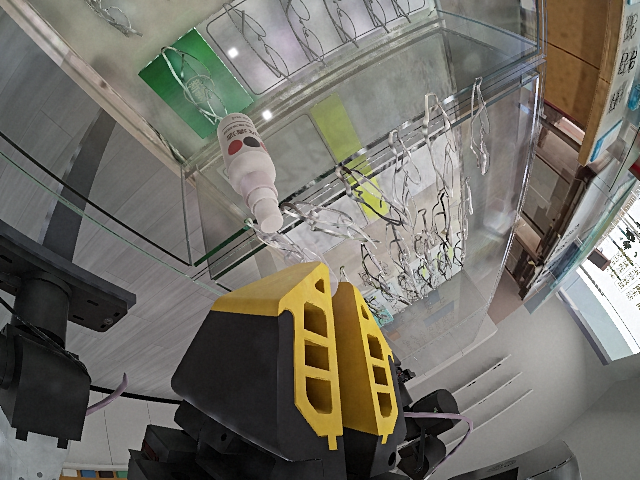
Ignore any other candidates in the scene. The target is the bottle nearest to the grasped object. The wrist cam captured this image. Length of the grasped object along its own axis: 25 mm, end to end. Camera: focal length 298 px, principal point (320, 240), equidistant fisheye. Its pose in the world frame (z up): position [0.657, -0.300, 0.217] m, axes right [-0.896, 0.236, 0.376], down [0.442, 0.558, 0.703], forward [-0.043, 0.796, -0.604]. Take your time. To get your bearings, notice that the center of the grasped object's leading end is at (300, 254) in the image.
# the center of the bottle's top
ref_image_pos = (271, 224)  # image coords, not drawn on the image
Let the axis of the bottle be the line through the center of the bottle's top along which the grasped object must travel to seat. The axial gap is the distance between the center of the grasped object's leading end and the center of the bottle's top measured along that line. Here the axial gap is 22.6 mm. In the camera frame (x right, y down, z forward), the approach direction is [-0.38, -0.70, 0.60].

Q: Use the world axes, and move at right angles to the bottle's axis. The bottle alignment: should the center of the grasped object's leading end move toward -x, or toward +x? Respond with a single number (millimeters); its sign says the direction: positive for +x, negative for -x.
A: 6.8

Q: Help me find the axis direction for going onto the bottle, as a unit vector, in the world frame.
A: [0.00, 0.00, -1.00]

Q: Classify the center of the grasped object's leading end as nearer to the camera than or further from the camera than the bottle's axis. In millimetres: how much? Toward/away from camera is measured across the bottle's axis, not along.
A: Further, 1.9 mm

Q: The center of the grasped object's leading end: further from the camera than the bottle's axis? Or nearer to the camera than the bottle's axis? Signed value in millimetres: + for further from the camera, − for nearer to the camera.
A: 1.9

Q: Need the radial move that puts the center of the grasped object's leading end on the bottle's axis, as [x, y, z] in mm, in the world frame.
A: [6.8, -2.4, 0.0]

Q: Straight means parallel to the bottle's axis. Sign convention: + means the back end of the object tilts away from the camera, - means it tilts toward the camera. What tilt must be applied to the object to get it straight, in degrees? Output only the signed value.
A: +12

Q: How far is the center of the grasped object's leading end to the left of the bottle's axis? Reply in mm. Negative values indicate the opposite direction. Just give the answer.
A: -6.9

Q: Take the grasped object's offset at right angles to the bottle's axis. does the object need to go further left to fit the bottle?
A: yes

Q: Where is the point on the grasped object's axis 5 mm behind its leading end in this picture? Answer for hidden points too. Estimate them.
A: (304, 261)

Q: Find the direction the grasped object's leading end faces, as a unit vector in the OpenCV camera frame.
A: [-0.37, -0.54, 0.75]

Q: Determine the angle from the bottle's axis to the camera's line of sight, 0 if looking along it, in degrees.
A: 46 deg

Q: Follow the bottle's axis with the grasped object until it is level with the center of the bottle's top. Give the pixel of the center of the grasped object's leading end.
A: (285, 221)

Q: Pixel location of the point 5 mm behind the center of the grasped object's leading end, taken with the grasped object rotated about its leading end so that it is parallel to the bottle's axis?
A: (304, 263)

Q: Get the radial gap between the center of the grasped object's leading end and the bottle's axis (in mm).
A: 7.2 mm
